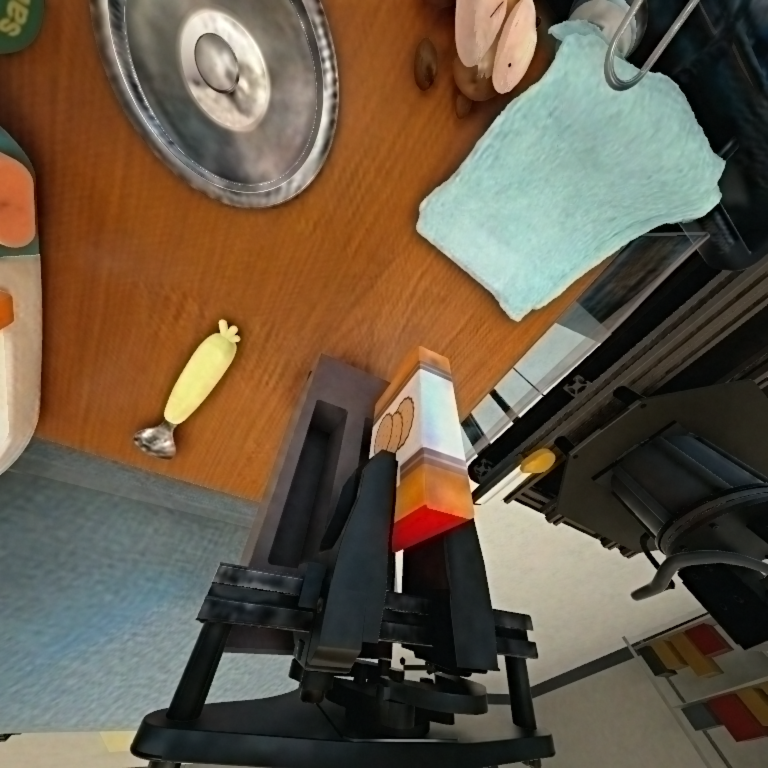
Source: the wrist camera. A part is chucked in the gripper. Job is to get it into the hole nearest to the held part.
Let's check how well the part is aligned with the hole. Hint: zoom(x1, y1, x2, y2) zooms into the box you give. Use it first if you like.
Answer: zoom(240, 310, 550, 620)
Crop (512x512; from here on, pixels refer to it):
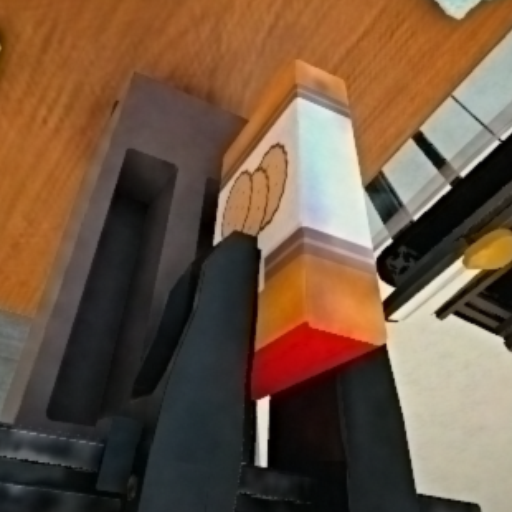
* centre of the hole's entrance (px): [219, 288]
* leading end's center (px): [237, 256]
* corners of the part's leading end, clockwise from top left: [223, 154], [265, 170], [259, 402], [194, 388]
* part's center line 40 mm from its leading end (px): [312, 183]
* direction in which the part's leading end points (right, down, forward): [-0.43, 0.62, 0.65]
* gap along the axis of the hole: 7 mm
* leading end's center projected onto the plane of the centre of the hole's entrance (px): [227, 263]

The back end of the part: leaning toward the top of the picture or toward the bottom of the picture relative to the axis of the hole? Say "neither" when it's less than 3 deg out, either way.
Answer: up

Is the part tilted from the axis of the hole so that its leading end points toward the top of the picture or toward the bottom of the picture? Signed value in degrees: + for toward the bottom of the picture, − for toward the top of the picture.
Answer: 4

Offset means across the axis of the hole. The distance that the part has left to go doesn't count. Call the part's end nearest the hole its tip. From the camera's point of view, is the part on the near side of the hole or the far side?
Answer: The far side.

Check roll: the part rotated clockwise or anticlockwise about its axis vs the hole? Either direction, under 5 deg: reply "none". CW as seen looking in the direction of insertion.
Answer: none
